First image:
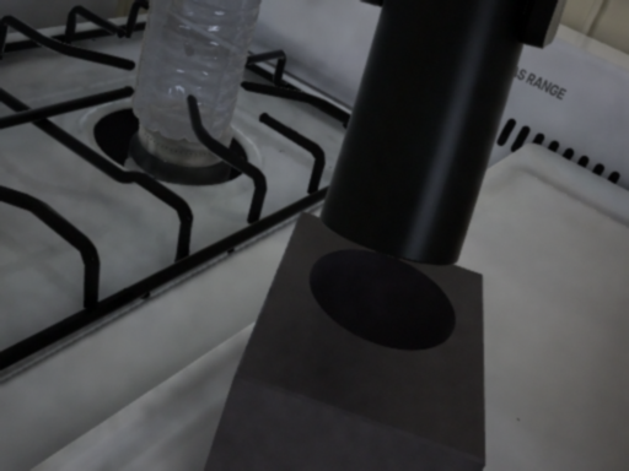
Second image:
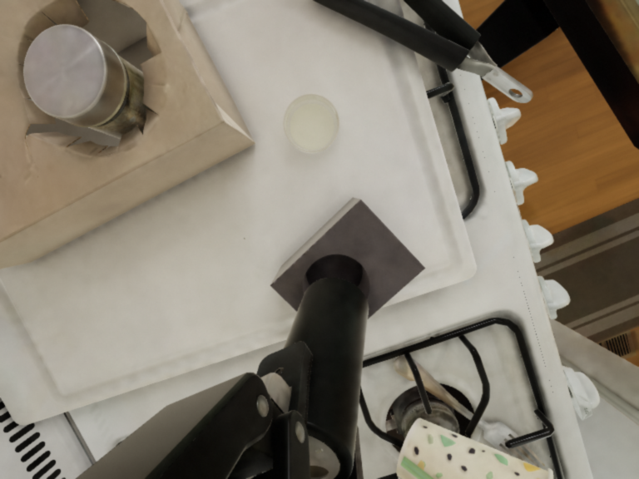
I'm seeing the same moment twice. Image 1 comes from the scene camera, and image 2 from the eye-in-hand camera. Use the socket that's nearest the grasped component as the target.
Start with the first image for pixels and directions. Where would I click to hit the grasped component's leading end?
(387, 239)
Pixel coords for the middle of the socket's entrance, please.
(383, 296)
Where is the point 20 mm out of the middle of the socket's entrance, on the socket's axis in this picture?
(406, 240)
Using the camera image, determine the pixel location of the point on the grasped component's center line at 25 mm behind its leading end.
(414, 155)
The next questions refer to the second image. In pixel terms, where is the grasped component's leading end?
(335, 305)
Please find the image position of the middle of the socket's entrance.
(336, 287)
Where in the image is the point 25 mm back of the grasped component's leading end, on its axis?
(328, 332)
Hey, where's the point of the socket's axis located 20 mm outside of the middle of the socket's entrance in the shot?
(337, 297)
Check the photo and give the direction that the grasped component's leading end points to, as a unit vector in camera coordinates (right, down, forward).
[0.19, -0.40, 0.90]
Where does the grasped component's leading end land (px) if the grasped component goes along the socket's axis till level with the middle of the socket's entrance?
(334, 297)
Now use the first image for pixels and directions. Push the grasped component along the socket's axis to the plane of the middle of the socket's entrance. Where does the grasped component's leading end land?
(371, 280)
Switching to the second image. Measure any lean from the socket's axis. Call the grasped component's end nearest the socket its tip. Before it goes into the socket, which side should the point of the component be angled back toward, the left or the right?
It should be angled back toward the left.
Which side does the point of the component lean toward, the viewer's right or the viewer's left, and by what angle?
The viewer's right, 12°
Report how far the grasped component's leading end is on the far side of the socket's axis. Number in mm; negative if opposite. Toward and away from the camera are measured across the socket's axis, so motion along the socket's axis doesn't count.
7.0
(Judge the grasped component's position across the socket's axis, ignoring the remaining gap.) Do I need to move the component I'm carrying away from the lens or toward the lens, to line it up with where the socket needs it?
I need to move it toward the lens.
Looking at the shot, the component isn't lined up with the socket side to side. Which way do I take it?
Right
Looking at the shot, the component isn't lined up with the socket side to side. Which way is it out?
Left
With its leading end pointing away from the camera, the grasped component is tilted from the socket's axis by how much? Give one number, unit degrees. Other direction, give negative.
-14
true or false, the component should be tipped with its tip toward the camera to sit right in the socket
false
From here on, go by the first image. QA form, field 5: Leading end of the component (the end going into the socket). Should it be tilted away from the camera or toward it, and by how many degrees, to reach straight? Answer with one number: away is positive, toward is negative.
17°
